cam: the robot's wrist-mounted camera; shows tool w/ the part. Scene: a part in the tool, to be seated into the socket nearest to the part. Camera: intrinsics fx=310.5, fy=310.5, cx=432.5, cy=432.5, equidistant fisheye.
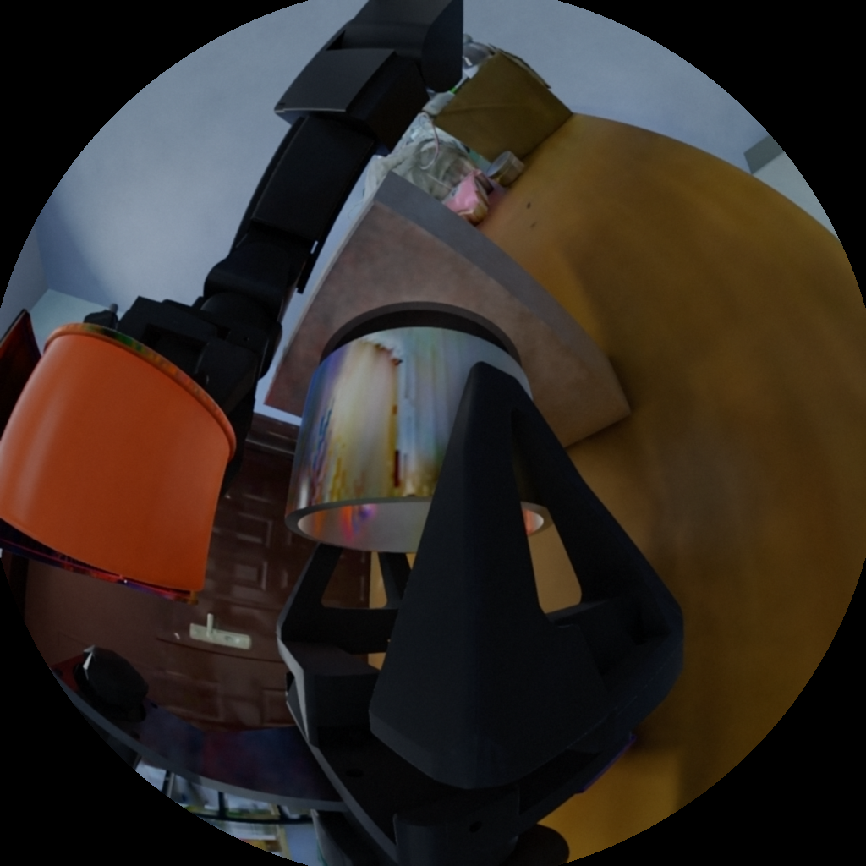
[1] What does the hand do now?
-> Move the part 11.1 mm away from the viewer. Then slide it straight in.

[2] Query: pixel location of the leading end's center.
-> (419, 411)

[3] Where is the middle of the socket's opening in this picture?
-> (420, 385)

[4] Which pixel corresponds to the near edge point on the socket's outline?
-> (421, 309)

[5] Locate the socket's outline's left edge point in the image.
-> (328, 386)

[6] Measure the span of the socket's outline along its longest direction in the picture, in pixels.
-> 187

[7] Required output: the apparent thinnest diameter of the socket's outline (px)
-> 124

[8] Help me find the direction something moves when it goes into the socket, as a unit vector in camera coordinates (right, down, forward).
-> [-0.01, -0.86, 0.52]

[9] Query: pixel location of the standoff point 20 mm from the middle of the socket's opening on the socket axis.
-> (419, 422)

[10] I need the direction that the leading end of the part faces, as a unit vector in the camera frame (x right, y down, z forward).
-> [-0.03, -0.87, 0.50]

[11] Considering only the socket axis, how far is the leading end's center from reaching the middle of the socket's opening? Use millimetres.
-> 22.2 mm

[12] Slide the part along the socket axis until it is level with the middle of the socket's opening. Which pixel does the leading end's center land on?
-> (419, 368)

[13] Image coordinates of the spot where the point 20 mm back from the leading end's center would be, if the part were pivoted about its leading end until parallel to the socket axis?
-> (418, 459)

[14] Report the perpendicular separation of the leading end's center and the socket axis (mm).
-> 11.1

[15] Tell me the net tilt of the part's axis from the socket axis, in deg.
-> 2
